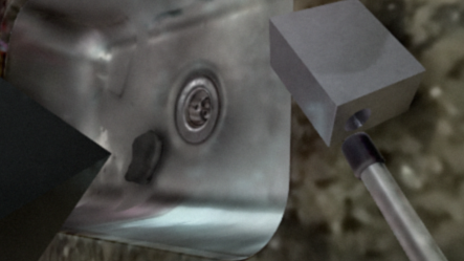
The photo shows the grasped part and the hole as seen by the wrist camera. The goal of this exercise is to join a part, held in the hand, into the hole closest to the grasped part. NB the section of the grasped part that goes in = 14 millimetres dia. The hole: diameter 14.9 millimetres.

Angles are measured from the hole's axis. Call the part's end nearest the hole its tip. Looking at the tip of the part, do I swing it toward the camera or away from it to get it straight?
Toward
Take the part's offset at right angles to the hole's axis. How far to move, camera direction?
2.9 mm away from the camera.
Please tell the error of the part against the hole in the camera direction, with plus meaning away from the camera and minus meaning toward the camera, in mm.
-2.9 mm
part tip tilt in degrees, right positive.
5
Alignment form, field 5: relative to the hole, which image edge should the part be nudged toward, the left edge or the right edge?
Right edge
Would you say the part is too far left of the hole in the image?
Yes
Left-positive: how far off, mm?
7.4 mm
